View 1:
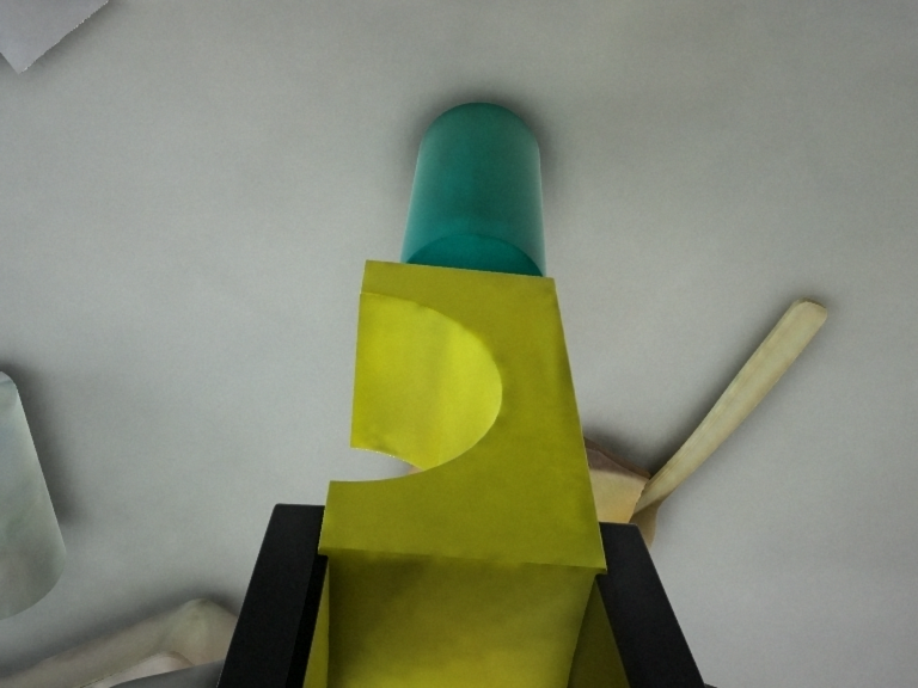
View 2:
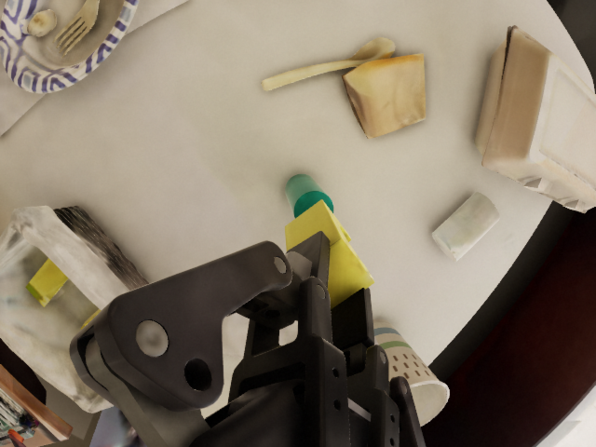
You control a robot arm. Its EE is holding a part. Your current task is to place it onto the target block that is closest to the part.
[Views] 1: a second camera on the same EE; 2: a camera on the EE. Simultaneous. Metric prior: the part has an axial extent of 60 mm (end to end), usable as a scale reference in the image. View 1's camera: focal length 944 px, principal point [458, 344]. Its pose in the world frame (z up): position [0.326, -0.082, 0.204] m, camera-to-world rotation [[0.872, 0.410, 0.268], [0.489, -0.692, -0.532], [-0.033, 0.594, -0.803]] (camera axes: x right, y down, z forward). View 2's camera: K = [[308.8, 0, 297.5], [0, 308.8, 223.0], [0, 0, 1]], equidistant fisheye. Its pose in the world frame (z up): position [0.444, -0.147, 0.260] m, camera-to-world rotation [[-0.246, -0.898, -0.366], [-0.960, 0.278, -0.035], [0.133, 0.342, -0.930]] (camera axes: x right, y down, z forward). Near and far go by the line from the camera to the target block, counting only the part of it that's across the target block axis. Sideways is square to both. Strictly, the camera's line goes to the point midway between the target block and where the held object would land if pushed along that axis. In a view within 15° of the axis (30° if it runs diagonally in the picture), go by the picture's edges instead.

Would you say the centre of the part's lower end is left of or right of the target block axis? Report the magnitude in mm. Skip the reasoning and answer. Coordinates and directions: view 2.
left, 4.7 mm
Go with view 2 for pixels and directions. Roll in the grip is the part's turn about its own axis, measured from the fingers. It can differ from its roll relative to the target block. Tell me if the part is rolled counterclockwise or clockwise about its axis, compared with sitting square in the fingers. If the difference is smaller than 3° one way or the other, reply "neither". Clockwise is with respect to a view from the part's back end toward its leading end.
neither
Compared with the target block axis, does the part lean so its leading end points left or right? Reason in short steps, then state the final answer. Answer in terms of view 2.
Leading end at [316, 230]
50 mm back along its center line: [329, 268]
If it were straight, that would be at [336, 267]
The difference has a component of 6.4 px left
At about 2.06 px/mm, that's 6.4 / 2.06 = 3.1 mm
Its back end leans asin(3.1 / 50) = 4° that way, so its leading end points right
Final answer: right
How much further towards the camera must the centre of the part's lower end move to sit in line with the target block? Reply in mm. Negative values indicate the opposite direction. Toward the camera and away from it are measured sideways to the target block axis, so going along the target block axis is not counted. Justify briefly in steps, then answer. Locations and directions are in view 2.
View 2: leading end at [316, 230], target block at [314, 211]
View 1: leading end at [450, 346], target block at [470, 302]
Let g be the gap along the axis, d the offset away from view 2's camera, and s the offset to the right in view 2
s ≈ -4.7 mm
In view 2 it looks 11.2 mm out along the axis: 0.35 g + 0.93 d + 0.03 s = 11.2
In view 1 it looks 7.2 mm out along the axis: 0.56 g - 0.2 d + 0.81 s = 7.2
Solving: g = 21.2 mm, d = 4.2 mm
Final answer: +4.2
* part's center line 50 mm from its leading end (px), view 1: [449, 581]
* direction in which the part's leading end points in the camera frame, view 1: [0.00, -0.55, 0.83]
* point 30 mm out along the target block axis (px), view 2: [323, 226]
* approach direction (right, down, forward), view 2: [-0.13, -0.34, 0.93]
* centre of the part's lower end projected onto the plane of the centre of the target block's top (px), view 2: [311, 219]
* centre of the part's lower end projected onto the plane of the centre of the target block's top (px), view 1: [455, 276]
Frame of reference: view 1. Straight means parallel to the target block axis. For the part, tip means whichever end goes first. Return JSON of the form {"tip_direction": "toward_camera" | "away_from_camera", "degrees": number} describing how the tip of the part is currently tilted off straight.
{"tip_direction": "away_from_camera", "degrees": 3}
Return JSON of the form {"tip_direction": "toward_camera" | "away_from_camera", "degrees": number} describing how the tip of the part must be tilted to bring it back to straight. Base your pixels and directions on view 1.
{"tip_direction": "toward_camera", "degrees": 3}
